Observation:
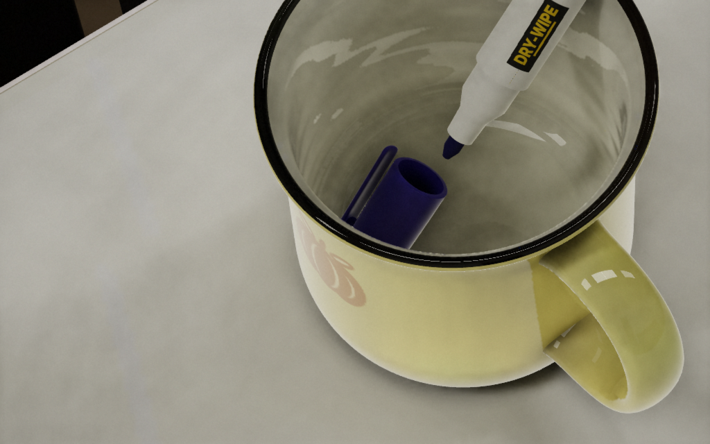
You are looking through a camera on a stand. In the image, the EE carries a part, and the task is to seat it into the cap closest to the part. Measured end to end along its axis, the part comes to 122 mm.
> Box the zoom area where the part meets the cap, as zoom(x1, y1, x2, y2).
zoom(340, 40, 530, 230)
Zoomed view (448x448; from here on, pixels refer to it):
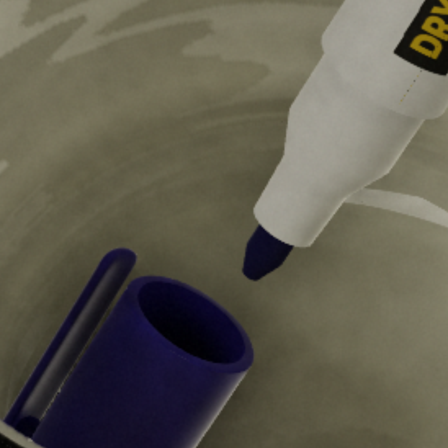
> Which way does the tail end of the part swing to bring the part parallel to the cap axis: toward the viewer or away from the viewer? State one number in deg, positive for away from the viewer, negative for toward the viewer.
0
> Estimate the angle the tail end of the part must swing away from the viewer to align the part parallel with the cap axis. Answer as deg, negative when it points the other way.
0
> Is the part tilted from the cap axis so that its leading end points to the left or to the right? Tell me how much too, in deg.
0 deg
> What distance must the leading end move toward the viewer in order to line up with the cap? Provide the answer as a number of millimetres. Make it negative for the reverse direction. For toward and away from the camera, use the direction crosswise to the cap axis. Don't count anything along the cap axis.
+1.1
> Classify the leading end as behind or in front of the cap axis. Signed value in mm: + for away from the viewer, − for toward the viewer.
+1.1
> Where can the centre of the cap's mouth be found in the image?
[191, 322]
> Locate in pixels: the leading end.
[248, 278]
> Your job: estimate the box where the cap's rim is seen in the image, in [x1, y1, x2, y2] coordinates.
[138, 281, 245, 364]
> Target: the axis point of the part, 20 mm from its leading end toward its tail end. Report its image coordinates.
[342, 135]
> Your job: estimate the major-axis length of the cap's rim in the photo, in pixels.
122
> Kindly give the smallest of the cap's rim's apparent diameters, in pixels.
55
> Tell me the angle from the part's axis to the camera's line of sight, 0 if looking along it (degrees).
64
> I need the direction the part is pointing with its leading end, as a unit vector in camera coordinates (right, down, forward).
[-0.48, 0.74, 0.47]
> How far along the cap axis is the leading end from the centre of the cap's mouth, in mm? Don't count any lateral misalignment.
7.6 mm
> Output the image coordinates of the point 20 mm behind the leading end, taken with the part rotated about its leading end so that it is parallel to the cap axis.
[342, 135]
